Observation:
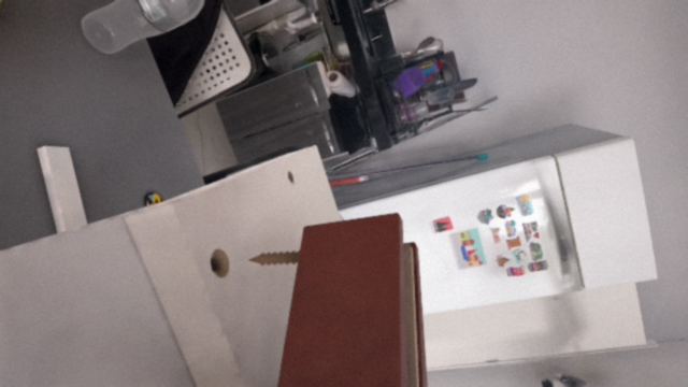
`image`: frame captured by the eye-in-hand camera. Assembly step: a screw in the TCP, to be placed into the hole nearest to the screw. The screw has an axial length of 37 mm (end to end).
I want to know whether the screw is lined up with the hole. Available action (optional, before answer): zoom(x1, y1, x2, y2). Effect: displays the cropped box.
zoom(190, 180, 310, 300)
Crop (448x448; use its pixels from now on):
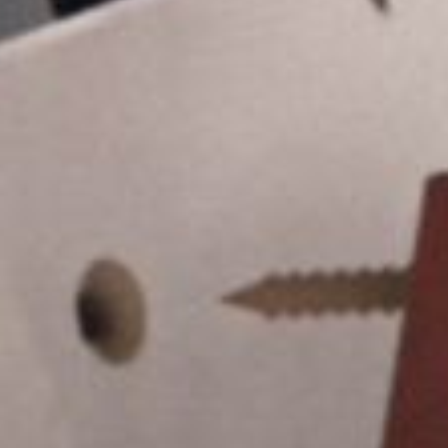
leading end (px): (215, 299)
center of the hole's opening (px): (112, 311)
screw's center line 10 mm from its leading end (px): (339, 292)
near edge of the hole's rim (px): (82, 318)
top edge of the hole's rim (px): (104, 266)
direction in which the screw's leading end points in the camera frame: [-0.94, 0.10, 0.32]
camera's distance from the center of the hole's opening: 10.6 cm
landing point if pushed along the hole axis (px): (147, 315)
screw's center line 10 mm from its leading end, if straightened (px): (337, 272)

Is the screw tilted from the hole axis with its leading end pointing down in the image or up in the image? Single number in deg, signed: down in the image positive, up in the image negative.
-8

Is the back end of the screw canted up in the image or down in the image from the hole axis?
down

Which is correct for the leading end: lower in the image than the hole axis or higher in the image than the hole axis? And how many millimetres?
lower, 0.8 mm

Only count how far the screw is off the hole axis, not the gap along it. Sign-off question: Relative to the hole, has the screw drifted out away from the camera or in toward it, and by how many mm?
Out away from the camera, 3.8 mm

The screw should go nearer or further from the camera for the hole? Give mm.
Nearer, 3.8 mm.
